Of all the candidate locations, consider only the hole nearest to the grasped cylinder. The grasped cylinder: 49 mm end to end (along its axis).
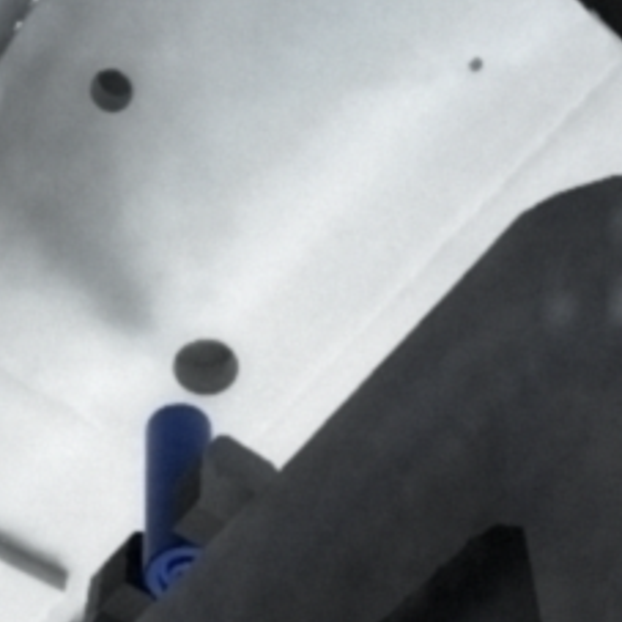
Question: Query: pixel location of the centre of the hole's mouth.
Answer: [205, 367]
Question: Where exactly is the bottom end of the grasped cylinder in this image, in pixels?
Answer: [178, 430]
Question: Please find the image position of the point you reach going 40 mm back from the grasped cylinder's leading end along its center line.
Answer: [184, 543]
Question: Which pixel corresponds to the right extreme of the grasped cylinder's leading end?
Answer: [212, 430]
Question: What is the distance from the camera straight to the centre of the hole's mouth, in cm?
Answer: 22.0 cm
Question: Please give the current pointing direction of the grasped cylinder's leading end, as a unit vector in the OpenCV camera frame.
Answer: [-0.09, -0.49, 0.86]
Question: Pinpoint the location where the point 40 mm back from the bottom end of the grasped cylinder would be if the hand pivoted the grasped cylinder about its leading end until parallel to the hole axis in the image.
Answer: [171, 546]
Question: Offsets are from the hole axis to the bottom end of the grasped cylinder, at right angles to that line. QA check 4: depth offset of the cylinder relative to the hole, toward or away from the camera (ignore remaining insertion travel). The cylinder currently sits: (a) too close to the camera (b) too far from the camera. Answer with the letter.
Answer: b
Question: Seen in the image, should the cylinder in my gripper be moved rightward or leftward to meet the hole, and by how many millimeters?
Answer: Rightward, 6 mm
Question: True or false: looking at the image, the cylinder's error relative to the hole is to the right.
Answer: False
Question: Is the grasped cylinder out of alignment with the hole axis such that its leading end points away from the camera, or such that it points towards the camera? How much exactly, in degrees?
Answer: Away, 1 degree
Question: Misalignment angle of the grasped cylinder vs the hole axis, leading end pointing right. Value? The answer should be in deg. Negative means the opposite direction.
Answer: -4
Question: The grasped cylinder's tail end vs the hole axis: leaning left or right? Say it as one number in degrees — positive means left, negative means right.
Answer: -4
